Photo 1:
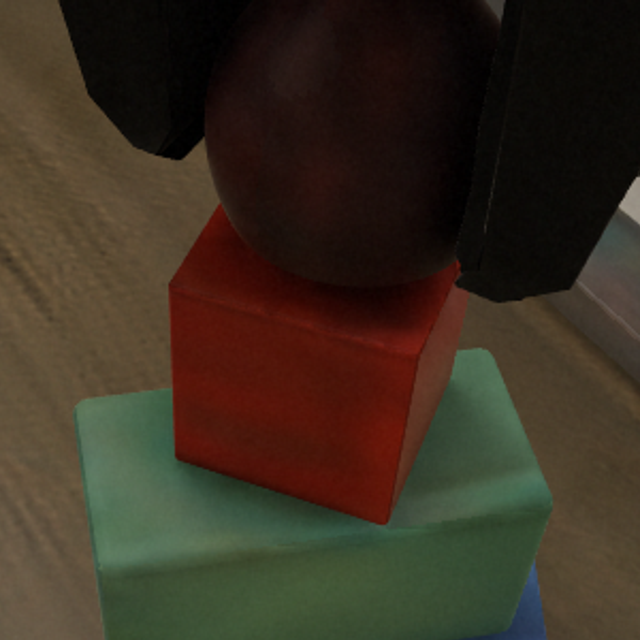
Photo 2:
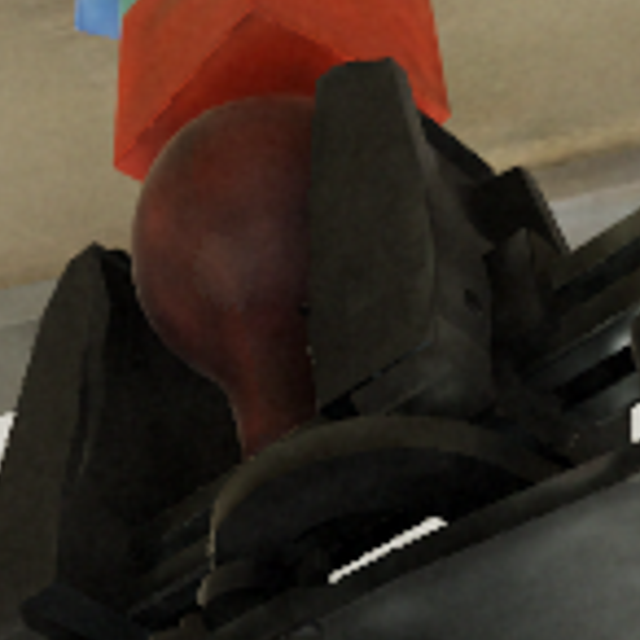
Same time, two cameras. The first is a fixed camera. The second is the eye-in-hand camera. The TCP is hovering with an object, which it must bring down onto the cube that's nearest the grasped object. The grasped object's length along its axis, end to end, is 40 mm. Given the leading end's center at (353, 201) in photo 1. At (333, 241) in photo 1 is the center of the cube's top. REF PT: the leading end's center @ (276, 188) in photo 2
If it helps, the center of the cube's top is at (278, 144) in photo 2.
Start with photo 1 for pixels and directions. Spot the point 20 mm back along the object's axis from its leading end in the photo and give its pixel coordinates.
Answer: (374, 27)
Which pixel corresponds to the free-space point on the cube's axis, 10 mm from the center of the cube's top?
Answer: (341, 165)
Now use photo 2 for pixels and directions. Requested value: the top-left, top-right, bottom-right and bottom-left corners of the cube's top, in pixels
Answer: (245, 3), (455, 115), (307, 268), (105, 174)
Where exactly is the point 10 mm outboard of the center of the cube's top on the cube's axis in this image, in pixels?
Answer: (280, 204)
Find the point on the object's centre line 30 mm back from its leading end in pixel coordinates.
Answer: (283, 391)
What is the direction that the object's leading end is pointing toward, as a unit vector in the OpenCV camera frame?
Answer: [-0.05, -0.70, 0.71]
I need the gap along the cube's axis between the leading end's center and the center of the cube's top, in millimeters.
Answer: 5.5 mm
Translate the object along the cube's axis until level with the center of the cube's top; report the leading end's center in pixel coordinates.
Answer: (274, 156)
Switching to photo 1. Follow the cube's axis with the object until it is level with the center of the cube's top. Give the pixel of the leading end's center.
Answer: (349, 241)
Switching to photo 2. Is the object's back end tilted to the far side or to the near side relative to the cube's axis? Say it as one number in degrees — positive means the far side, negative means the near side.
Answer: 0
